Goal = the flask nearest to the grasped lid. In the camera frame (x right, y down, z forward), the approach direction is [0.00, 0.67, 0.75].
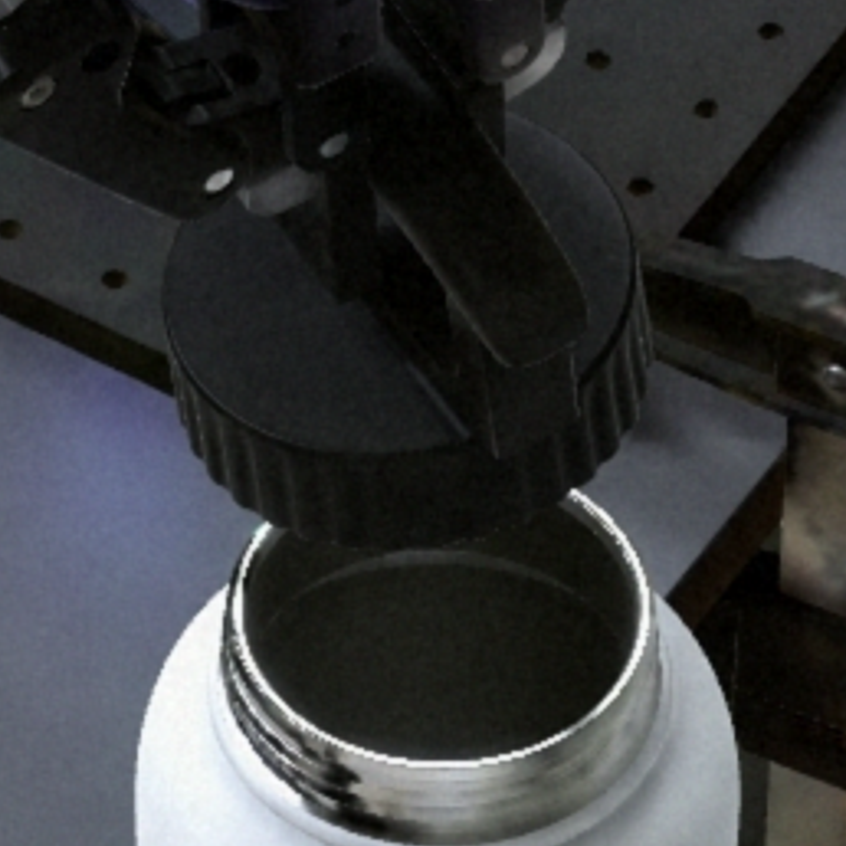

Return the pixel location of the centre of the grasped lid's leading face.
(413, 369)
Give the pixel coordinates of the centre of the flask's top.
(441, 607)
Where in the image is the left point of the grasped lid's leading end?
(173, 379)
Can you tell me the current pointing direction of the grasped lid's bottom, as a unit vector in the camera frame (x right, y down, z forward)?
[0.09, 0.64, 0.77]
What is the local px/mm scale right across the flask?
6.9
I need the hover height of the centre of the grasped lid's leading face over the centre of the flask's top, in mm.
37 mm
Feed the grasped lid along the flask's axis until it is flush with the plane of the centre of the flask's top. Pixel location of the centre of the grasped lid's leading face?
(410, 536)
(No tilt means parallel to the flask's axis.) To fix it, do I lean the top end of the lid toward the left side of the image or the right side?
Right side
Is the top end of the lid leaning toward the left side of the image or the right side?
Left side
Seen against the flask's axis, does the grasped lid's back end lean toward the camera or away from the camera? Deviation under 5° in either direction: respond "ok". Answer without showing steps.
ok
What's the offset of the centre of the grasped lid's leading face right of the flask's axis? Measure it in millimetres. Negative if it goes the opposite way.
-5
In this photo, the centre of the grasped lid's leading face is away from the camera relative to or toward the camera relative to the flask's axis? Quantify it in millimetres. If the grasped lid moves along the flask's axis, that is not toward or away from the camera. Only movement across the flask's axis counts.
away, 14 mm
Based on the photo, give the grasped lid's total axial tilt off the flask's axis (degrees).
5°
